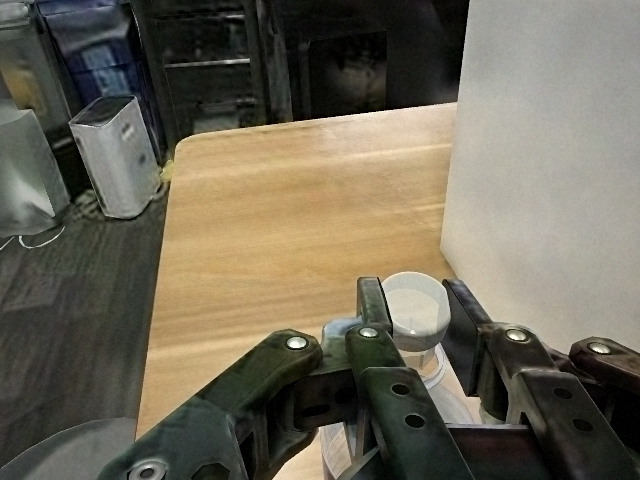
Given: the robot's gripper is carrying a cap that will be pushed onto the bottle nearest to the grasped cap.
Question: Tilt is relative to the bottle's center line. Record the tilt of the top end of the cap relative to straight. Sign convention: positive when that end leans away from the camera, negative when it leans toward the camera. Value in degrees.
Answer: -12°

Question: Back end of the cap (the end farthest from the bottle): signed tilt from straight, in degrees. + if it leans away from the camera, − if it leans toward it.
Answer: -12°

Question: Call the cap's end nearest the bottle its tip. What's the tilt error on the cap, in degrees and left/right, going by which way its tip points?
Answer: 6° left
